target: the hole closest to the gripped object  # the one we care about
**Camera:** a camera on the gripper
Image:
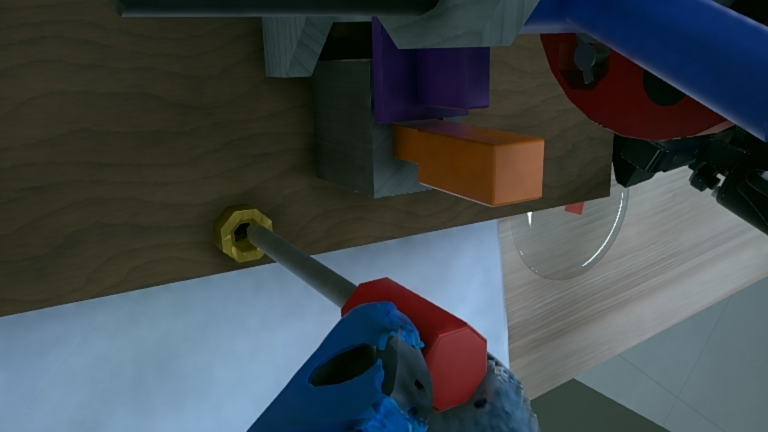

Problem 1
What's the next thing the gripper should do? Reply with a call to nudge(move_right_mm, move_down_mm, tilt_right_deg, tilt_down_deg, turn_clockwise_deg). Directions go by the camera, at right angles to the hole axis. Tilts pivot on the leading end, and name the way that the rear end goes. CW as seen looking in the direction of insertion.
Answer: nudge(-0.4, 2.2, 0, -1, 0)
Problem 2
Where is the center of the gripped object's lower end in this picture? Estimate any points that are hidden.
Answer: [249, 229]
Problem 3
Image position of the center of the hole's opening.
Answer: [247, 235]
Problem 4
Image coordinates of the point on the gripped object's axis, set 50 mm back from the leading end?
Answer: [321, 278]
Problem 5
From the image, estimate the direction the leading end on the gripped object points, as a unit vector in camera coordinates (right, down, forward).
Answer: [-0.51, -0.21, 0.83]
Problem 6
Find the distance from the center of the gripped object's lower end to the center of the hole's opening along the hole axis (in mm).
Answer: 1.1 mm
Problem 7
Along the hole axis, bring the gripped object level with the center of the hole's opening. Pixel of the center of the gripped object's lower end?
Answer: [248, 228]
